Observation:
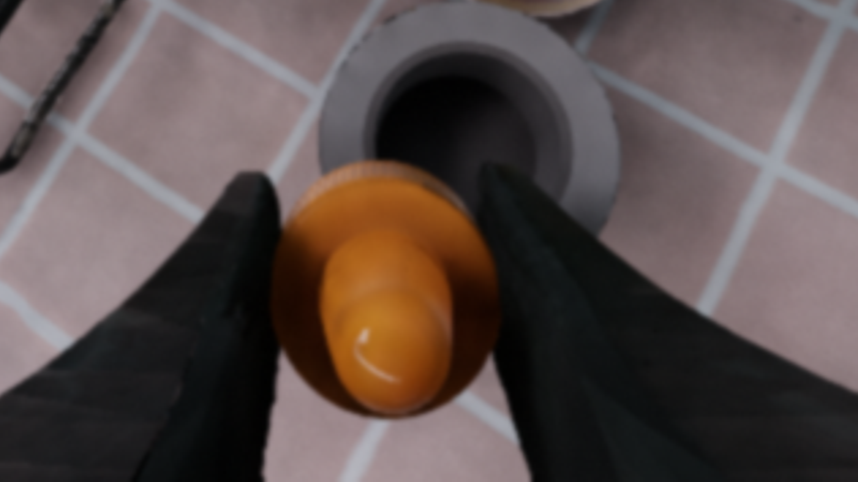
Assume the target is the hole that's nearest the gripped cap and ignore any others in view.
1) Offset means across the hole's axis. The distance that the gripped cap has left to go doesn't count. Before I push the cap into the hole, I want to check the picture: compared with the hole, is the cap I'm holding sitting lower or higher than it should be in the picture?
lower

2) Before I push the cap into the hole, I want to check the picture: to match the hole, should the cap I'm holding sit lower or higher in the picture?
higher

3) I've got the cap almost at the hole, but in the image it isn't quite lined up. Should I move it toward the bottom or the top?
top

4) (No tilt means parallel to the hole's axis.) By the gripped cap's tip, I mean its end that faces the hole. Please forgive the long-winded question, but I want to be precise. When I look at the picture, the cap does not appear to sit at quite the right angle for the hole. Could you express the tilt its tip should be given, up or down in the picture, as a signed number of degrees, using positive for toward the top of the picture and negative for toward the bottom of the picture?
-8°

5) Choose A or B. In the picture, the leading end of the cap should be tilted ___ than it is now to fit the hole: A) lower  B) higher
A

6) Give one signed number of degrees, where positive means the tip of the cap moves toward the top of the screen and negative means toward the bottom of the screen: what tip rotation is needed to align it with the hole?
-8

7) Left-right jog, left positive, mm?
-15.7 mm

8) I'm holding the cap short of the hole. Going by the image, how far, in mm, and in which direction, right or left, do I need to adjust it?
15.7 mm, right

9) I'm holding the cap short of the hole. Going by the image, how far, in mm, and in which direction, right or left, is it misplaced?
15.7 mm, left
